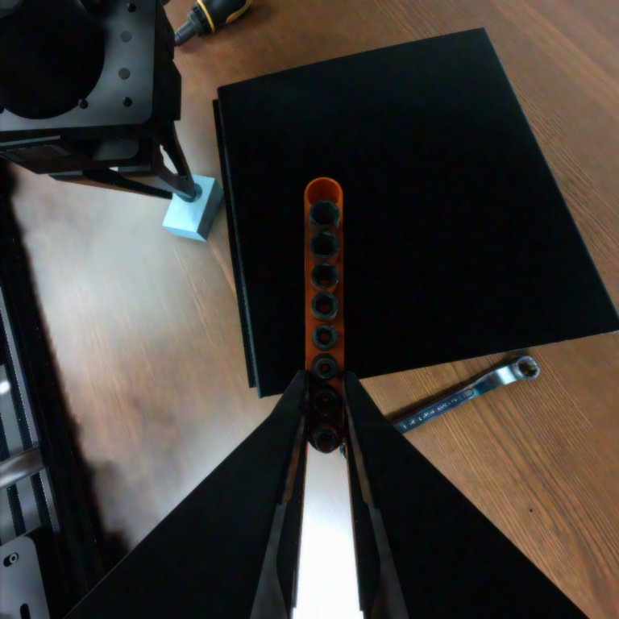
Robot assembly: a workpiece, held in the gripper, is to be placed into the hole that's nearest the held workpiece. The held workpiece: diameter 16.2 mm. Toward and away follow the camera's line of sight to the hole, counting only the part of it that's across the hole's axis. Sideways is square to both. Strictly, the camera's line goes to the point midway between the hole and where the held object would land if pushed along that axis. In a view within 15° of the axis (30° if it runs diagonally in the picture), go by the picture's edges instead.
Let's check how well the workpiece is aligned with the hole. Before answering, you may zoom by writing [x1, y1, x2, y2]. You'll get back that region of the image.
[140, 160, 240, 260]
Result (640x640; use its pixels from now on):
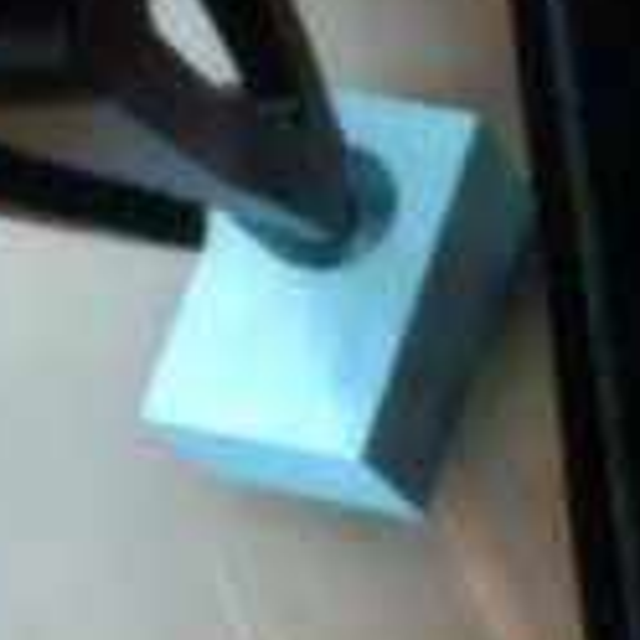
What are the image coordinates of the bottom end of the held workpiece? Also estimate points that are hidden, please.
(310, 217)
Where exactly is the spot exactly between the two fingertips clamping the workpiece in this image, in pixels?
(257, 193)
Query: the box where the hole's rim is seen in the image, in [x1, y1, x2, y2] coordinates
[260, 143, 398, 271]
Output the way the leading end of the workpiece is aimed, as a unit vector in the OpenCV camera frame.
[0.08, 0.09, 0.99]
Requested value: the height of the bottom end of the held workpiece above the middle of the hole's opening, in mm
4 mm
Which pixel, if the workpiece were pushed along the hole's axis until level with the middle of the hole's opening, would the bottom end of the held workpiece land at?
(327, 236)
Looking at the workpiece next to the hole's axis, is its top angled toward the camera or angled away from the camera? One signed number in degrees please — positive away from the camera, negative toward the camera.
-4
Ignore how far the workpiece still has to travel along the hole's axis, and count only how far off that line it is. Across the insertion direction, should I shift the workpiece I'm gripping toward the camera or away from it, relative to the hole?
I should shift it away from the camera.
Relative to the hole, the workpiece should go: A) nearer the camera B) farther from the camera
B
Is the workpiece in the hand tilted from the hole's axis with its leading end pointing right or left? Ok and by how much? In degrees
Right, 4°
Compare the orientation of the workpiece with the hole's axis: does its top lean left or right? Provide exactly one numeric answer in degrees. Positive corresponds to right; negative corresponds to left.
-4
